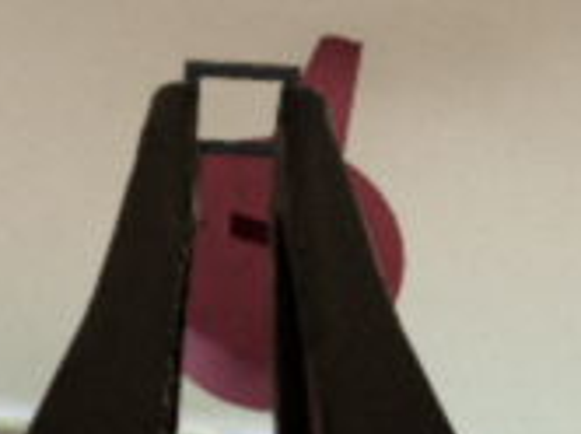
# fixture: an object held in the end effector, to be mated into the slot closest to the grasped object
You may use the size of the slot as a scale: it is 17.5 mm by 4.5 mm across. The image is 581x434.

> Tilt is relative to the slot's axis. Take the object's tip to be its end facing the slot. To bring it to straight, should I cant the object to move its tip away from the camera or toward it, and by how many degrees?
Tip toward the camera, 6°
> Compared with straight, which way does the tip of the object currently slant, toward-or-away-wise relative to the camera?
Away from the camera
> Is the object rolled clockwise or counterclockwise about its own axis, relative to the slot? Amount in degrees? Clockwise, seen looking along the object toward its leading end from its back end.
17° counterclockwise
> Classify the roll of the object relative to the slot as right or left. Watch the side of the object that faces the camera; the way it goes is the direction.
right
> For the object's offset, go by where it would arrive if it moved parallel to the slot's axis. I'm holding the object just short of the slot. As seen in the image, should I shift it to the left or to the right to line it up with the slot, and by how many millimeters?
To the right, 7.9 mm
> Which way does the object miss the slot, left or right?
left
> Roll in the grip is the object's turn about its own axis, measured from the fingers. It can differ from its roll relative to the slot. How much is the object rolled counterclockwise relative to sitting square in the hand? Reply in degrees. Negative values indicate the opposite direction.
-1
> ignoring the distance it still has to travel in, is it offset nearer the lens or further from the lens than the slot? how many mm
nearer the lens, 11.2 mm
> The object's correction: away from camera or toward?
Away from the camera.
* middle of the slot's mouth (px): [277, 237]
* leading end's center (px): [234, 152]
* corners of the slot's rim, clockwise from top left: [230, 211], [331, 242], [325, 265], [222, 233]
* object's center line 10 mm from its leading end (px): [238, 109]
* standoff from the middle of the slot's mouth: 35.0 mm
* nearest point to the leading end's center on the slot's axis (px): [299, 97]
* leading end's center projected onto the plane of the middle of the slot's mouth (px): [220, 292]
